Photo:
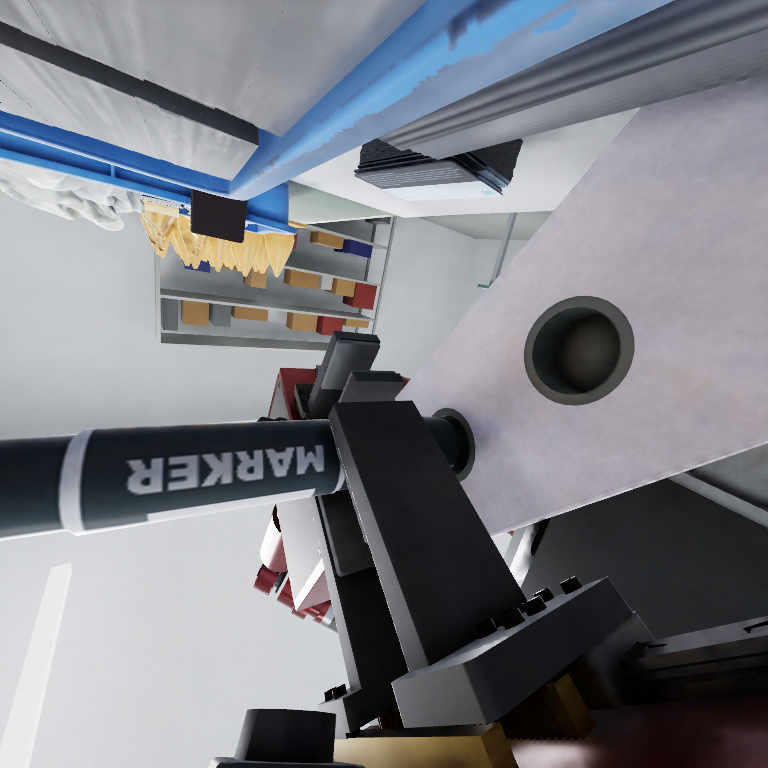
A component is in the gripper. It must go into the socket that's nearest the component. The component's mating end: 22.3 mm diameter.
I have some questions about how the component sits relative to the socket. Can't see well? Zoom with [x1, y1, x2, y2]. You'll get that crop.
[210, 270, 480, 540]
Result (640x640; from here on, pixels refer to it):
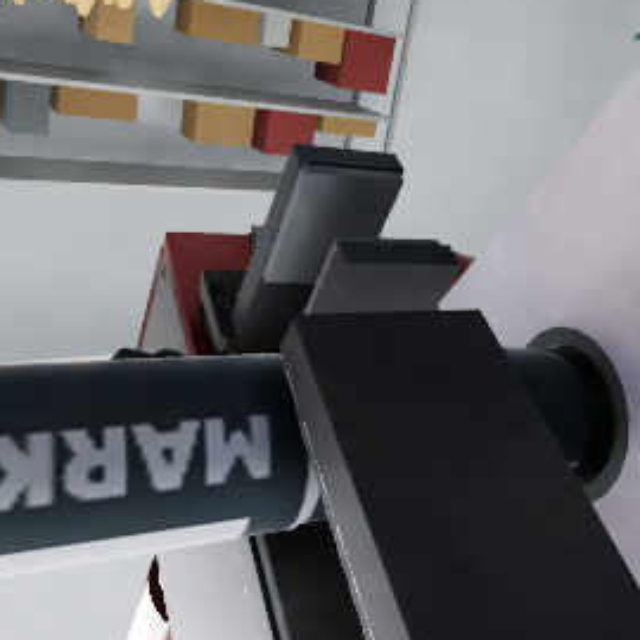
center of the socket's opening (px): (563, 414)
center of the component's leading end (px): (545, 413)
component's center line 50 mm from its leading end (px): (260, 442)
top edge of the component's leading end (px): (537, 349)
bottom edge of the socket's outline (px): (573, 487)
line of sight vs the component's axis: 49.7°
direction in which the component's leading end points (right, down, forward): [0.86, 0.02, 0.52]
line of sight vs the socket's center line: 49.2°
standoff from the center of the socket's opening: 2.2 mm
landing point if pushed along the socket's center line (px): (555, 412)
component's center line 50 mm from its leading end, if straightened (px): (258, 440)
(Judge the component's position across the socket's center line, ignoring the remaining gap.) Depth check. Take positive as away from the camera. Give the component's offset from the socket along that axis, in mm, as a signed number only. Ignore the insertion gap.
+2.0
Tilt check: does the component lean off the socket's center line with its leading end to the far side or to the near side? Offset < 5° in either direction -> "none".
none
